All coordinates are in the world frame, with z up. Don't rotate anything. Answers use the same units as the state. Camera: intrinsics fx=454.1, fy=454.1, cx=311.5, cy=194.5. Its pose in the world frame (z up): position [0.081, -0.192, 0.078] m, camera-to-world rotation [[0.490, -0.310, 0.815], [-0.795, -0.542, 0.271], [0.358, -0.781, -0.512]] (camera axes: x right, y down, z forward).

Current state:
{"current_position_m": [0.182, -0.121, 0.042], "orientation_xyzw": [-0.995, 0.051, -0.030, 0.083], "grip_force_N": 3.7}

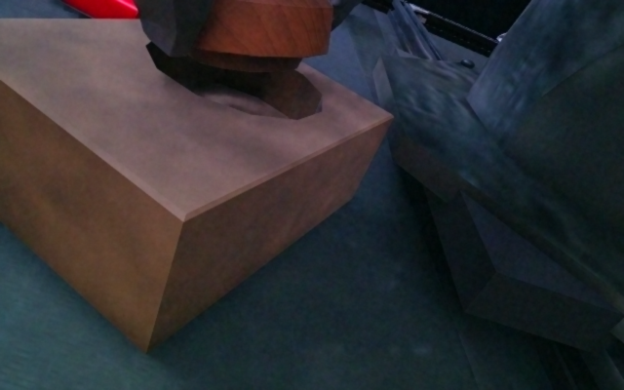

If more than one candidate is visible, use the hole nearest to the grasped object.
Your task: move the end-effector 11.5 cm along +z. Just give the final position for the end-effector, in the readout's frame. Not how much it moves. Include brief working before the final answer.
Now at [0.182, -0.121, 0.042]
Move by [0.000, 0.000, 0.115]
x: 0.182 + 0.000 = 0.182
y: -0.121 + 0.000 = -0.121
z: 0.042 + 0.115 = 0.157
Answer: [0.182, -0.121, 0.157]

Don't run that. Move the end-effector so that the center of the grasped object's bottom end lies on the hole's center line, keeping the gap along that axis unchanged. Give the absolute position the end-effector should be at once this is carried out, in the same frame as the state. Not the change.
[0.183, -0.120, 0.042]
